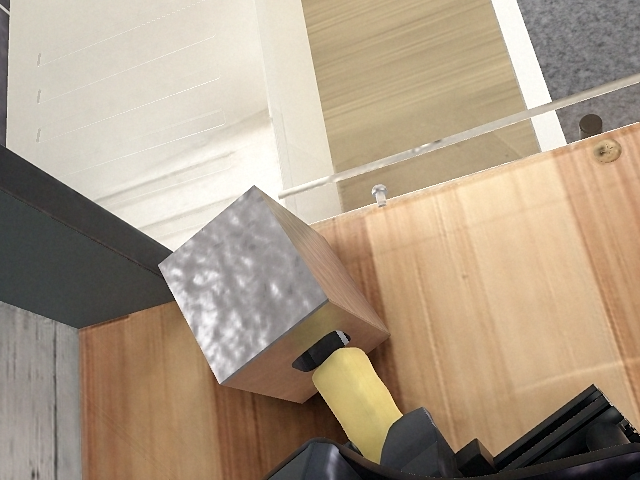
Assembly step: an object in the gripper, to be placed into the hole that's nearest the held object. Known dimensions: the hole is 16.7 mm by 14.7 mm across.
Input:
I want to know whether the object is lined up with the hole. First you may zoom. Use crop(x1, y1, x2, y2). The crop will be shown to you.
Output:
crop(230, 270, 440, 480)
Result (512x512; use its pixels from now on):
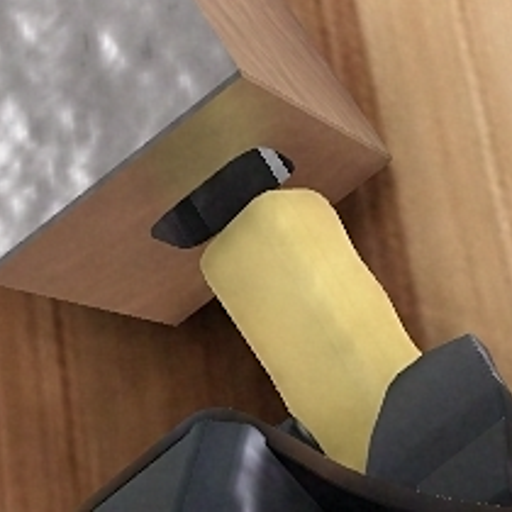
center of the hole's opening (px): [222, 199]
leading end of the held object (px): [252, 218]
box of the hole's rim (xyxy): [150, 147, 294, 248]
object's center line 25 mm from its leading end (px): [376, 411]
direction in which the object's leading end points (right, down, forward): [-0.51, -0.73, 0.46]
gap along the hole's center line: 3.8 mm
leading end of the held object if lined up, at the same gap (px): [239, 226]
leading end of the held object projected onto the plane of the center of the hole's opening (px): [235, 190]

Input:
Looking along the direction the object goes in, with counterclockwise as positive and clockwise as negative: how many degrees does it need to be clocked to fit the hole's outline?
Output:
-20°

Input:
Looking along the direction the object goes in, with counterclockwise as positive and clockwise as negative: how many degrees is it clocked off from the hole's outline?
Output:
20°

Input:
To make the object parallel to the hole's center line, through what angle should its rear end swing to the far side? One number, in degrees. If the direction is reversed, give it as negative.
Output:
-1

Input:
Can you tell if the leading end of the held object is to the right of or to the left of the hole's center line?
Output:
right

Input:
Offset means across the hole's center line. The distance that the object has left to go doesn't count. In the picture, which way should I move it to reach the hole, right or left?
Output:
left

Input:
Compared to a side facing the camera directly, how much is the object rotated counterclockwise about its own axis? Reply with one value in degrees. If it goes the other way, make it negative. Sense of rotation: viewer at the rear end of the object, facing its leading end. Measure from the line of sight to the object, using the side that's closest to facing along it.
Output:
34
